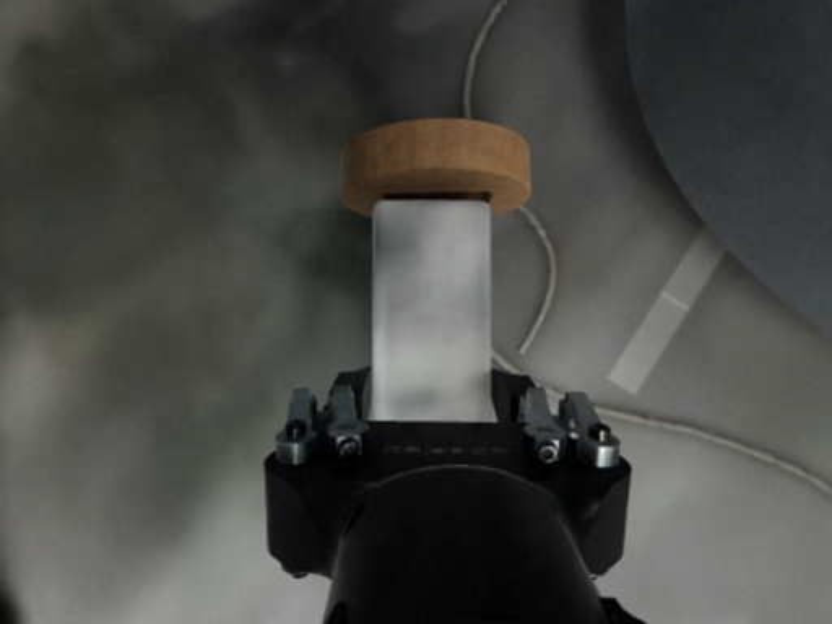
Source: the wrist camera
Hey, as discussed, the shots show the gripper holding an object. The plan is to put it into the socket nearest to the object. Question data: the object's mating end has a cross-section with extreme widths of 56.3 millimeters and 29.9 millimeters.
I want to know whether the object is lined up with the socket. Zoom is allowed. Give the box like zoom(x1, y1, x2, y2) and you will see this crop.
zoom(300, 120, 660, 480)
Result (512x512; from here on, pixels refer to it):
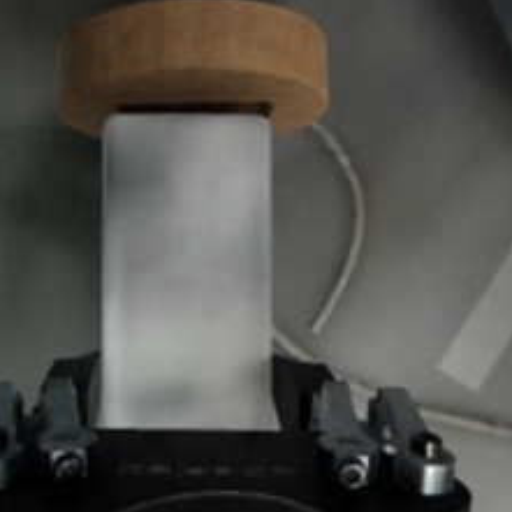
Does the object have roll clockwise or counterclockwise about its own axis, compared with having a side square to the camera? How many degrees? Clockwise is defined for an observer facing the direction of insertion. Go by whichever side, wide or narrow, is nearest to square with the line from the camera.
Clockwise, 2 degrees
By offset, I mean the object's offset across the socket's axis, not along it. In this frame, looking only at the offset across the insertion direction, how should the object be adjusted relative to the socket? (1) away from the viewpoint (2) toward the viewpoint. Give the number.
1
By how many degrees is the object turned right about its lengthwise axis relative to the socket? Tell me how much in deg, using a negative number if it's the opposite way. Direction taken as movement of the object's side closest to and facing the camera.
1
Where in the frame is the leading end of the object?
(186, 122)
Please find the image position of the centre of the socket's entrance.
(192, 116)
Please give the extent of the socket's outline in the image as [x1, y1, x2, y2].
[109, 100, 277, 129]
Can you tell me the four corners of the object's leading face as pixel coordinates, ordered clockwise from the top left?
(106, 111), (269, 112), (257, 132), (112, 131)
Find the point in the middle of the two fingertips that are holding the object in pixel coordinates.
(184, 357)
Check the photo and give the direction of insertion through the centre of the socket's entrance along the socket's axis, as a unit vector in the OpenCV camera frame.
[-0.02, -1.00, 0.05]
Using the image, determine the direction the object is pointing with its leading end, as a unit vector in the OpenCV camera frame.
[0.01, -1.00, 0.03]
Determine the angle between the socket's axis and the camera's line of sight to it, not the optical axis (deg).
74 degrees
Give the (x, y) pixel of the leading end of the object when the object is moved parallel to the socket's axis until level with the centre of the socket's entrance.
(186, 101)
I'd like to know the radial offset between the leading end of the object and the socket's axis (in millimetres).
18 mm
